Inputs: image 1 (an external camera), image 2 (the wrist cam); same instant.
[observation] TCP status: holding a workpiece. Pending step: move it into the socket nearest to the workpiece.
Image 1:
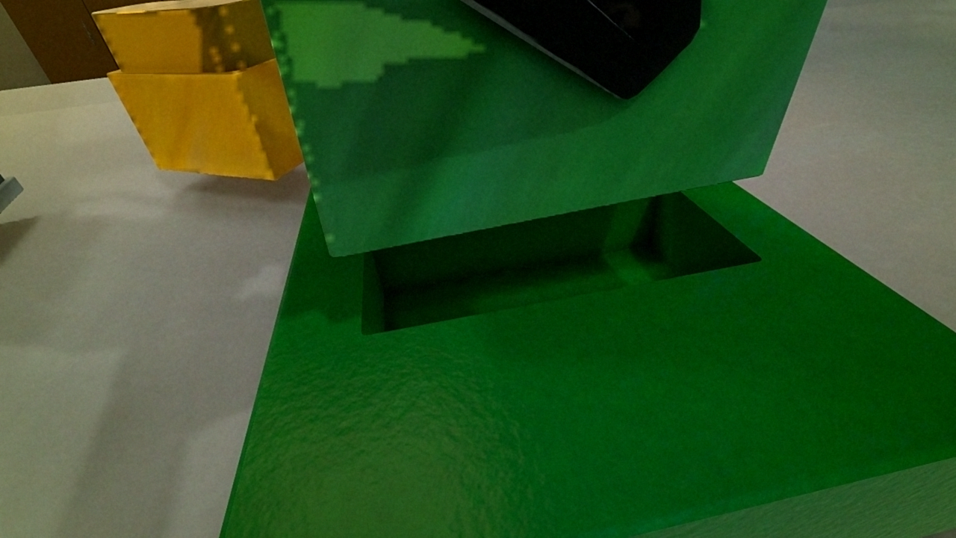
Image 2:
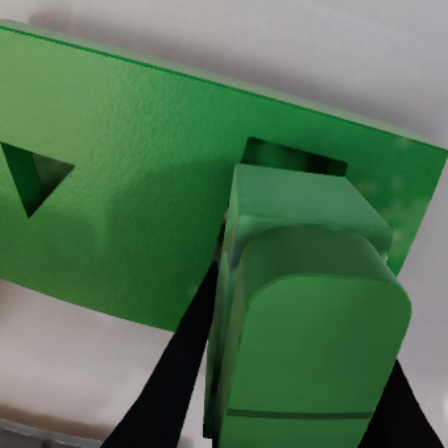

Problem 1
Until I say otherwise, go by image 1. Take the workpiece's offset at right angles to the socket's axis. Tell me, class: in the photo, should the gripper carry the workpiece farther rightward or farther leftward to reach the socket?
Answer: It should carry it farther rightward.
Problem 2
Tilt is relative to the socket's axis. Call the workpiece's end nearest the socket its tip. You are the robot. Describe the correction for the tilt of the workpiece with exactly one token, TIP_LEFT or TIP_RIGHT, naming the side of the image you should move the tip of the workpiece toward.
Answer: TIP_RIGHT
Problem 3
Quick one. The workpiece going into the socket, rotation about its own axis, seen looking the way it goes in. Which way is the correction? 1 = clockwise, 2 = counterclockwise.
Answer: 1
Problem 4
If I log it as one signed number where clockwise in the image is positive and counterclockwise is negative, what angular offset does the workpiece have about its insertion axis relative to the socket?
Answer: -7°
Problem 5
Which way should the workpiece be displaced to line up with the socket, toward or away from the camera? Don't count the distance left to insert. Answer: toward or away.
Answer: away
